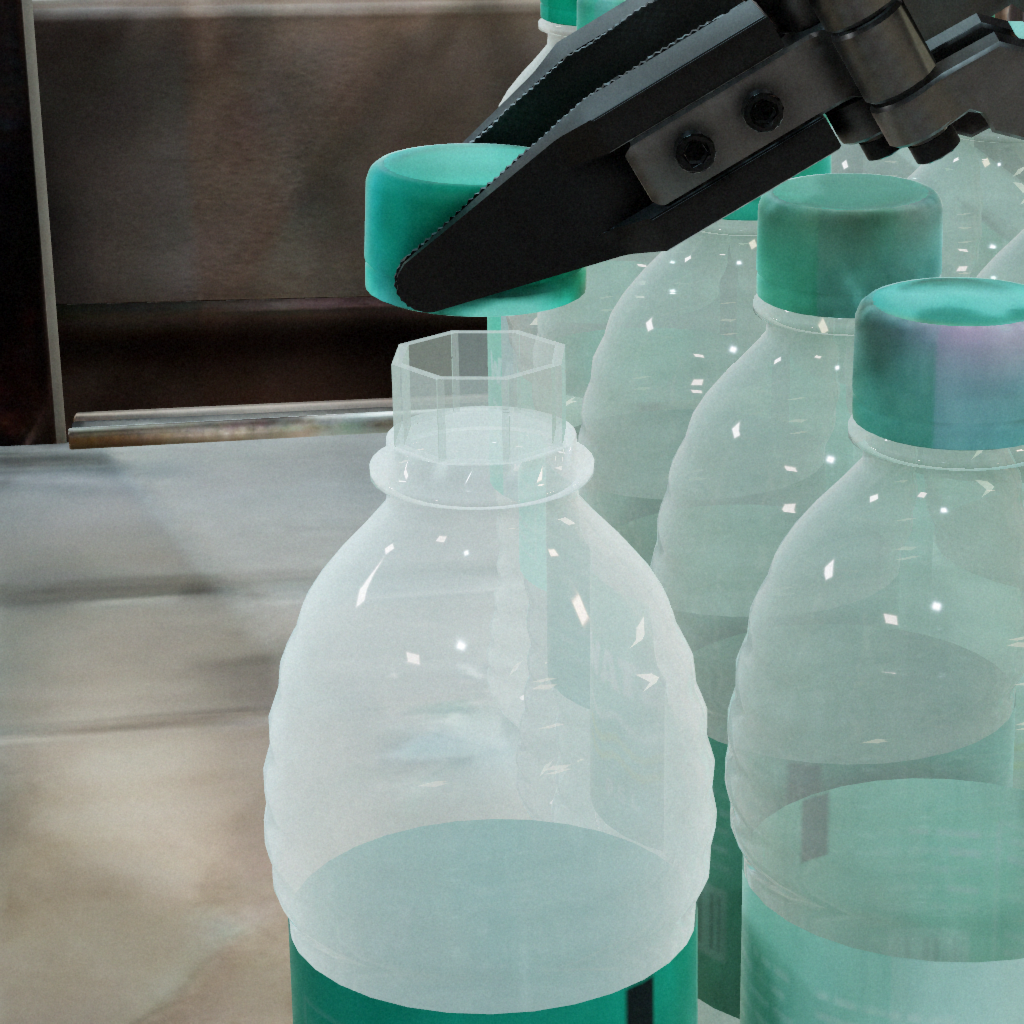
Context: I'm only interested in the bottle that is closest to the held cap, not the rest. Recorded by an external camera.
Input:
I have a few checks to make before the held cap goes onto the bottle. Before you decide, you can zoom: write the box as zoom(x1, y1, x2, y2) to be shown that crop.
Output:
zoom(320, 130, 630, 440)
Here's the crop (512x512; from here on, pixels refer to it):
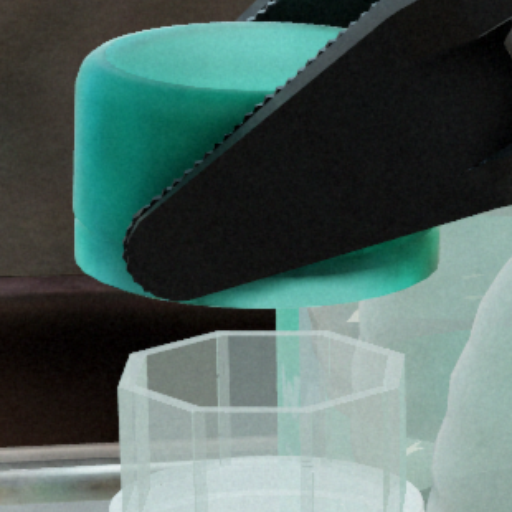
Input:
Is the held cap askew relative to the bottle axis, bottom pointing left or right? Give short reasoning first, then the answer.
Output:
Bottom at (257, 261)
10 mm back along its center line: (258, 145)
If it were straight, that would be at (254, 145)
The difference has a component of 4.3 px right
At about 11.95 px/mm, that's 4.3 / 11.95 = 0.4 mm
Its tail end leans asin(0.4 / 10) = 2° that way, so its bottom points left
So: left
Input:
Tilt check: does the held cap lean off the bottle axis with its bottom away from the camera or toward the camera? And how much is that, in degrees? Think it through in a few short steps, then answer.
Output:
If it were straight, the held cap would be seen about 75° from end-on
It's seen about 75° from end-on
Its tail end leans 75 - 75 = 0°
So: 0°
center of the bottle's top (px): (263, 369)
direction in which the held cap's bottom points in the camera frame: [-0.02, 0.94, 0.34]
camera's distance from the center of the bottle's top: 39.9 cm
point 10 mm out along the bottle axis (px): (260, 255)
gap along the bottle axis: 9.3 mm
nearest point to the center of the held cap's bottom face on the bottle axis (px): (260, 263)
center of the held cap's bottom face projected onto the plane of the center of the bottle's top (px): (259, 367)
